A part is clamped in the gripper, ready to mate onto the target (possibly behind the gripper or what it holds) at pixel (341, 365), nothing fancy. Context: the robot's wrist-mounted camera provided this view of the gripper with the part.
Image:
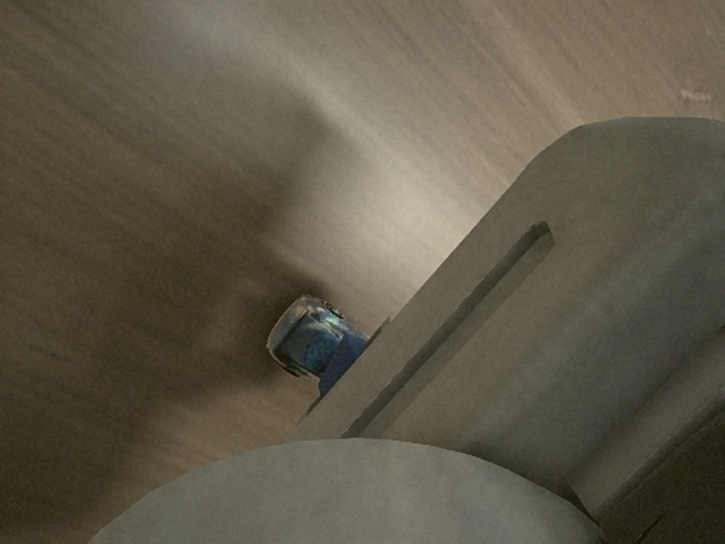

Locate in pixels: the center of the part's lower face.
[358, 368]
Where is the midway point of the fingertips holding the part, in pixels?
[361, 376]
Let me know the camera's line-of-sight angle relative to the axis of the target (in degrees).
30°
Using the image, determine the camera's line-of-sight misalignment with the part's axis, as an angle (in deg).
33°
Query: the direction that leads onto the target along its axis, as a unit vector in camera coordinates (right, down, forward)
[-0.31, -0.24, 0.92]
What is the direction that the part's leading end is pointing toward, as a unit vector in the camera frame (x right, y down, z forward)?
[-0.19, -0.33, 0.92]
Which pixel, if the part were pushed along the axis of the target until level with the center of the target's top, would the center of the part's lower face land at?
[350, 355]
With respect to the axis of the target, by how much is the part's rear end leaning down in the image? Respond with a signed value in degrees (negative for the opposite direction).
5
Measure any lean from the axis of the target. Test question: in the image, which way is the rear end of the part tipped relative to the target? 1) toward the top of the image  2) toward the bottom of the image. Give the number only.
2
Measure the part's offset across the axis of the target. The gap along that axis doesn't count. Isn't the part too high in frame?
Yes
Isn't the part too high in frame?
Yes
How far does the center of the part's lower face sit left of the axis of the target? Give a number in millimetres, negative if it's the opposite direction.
-4
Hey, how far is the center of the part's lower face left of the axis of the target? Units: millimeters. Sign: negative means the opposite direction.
-4
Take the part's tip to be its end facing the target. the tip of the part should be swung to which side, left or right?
left
